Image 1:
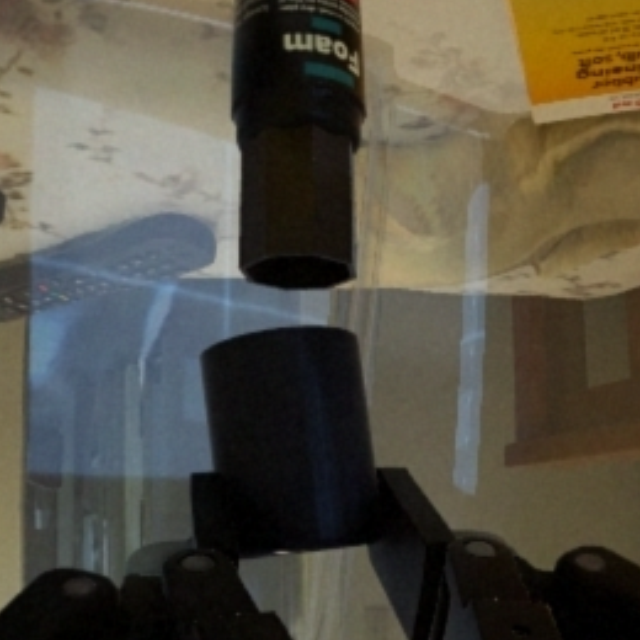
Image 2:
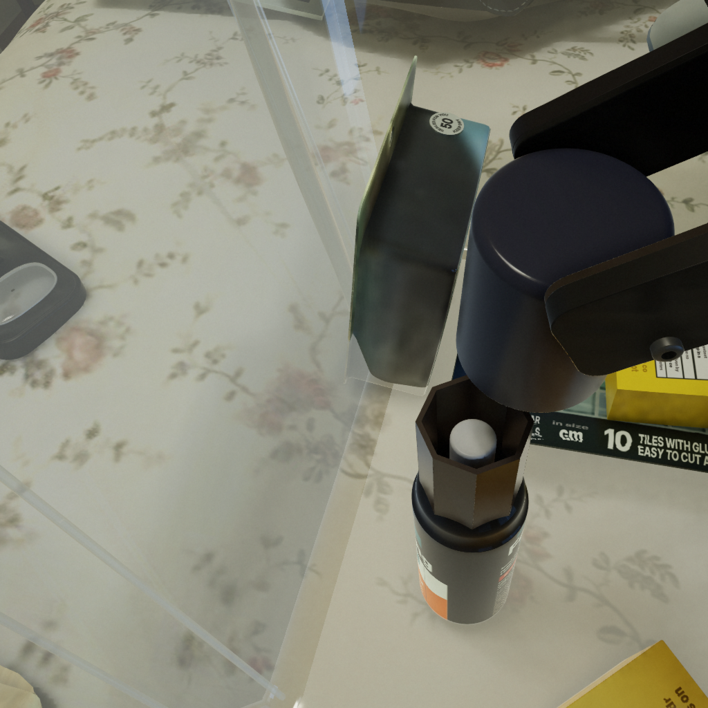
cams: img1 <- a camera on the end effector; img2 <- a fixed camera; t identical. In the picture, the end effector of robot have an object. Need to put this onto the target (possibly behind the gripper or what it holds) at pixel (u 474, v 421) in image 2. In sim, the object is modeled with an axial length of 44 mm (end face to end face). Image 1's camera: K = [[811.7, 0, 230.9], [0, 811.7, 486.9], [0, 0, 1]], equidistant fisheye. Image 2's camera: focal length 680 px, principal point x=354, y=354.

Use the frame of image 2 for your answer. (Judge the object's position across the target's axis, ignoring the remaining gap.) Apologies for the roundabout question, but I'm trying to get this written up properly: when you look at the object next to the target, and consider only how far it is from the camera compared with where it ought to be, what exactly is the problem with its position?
It's too far from the camera
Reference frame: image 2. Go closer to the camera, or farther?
Closer.
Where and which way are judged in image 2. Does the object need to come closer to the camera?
Yes.
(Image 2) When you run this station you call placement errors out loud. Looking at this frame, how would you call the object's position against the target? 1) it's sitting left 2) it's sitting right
2
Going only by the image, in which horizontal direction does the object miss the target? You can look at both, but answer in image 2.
Rightward
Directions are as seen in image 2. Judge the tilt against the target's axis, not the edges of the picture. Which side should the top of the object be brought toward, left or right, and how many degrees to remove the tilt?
Left, 4°
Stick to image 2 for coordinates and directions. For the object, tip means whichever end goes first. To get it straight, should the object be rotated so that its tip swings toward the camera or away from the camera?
Toward the camera
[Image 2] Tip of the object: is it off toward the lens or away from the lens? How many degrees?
Away from the lens, 7°
